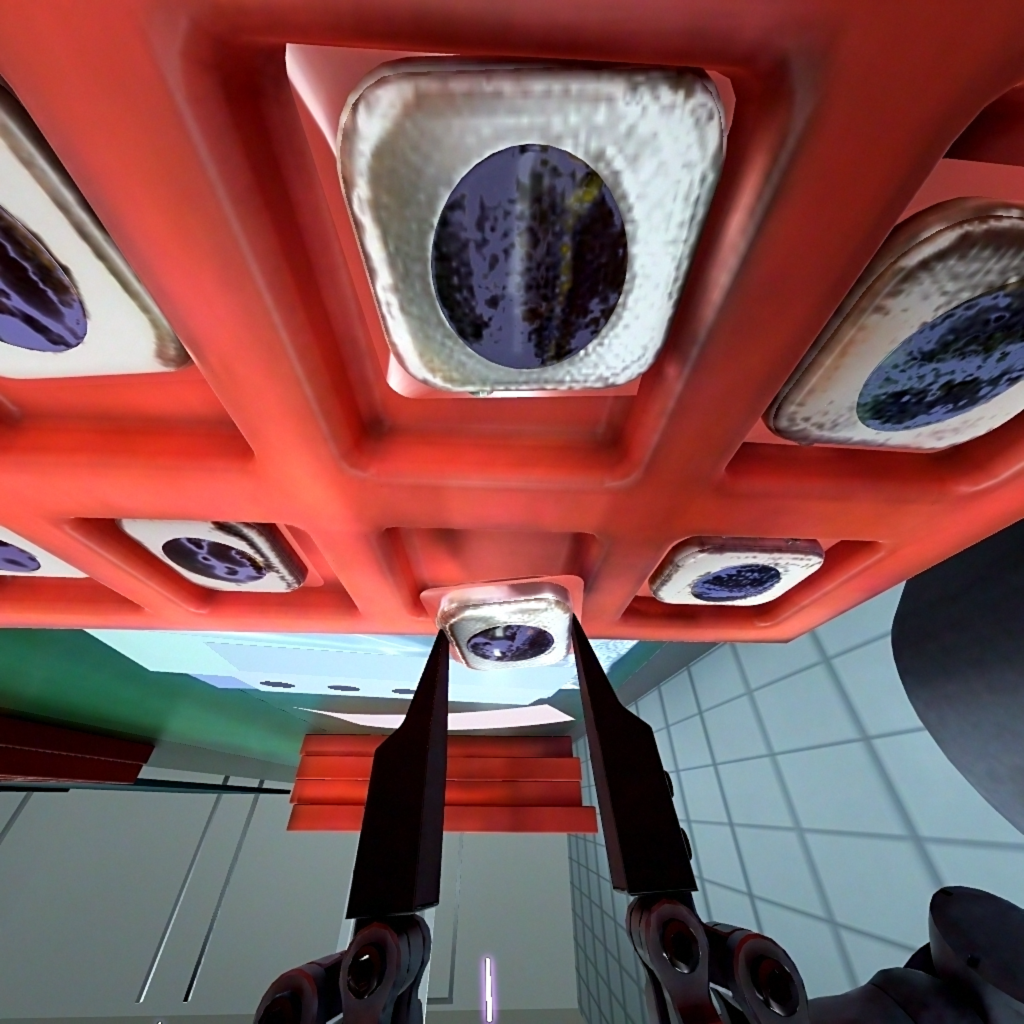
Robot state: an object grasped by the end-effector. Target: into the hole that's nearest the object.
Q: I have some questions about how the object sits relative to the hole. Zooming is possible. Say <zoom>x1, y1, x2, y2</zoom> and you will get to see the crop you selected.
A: <zoom>240, 370, 740, 870</zoom>
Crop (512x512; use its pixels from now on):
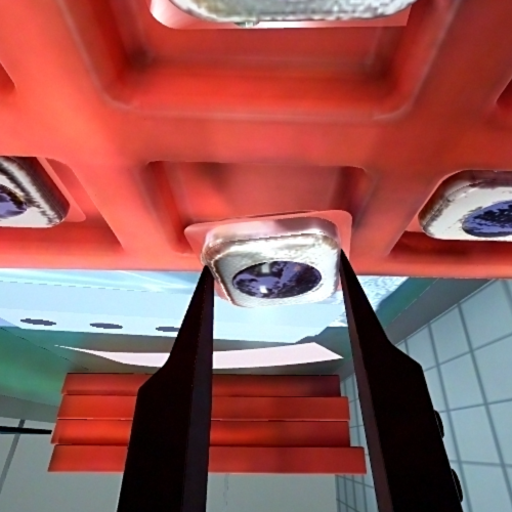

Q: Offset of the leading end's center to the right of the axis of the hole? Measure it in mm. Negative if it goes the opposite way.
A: +5.9

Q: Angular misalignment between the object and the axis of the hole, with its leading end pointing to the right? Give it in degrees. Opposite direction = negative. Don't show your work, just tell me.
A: -3

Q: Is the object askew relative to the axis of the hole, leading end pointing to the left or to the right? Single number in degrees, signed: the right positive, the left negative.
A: -3

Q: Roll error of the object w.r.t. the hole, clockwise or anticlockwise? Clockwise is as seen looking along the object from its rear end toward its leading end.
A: anticlockwise

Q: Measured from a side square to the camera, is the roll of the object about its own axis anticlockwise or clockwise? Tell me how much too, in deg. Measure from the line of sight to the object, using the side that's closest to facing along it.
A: anticlockwise, 5 degrees

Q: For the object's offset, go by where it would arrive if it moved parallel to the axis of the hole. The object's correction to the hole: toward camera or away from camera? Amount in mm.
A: Toward camera, 8.6 mm.

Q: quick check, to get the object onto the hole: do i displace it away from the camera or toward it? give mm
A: toward the camera, 8.6 mm

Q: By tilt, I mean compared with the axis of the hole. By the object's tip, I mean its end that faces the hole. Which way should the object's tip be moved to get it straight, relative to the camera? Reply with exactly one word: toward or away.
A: toward

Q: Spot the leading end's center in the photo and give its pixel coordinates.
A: x=275, y=250

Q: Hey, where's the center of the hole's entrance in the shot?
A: x=257, y=220

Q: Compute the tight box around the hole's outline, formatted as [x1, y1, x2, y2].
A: [135, 160, 377, 260]

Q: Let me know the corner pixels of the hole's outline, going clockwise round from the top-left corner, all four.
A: x=135, y=160, x=377, y=168, x=336, y=260, x=174, y=256

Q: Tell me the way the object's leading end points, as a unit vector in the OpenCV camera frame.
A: [-0.05, -0.73, 0.68]

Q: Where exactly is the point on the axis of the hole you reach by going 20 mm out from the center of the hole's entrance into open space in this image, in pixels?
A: x=254, y=288

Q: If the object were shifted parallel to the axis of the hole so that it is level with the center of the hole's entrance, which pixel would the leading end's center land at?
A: x=275, y=233

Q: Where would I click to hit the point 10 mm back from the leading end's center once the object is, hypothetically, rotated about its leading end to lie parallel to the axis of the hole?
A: x=275, y=282
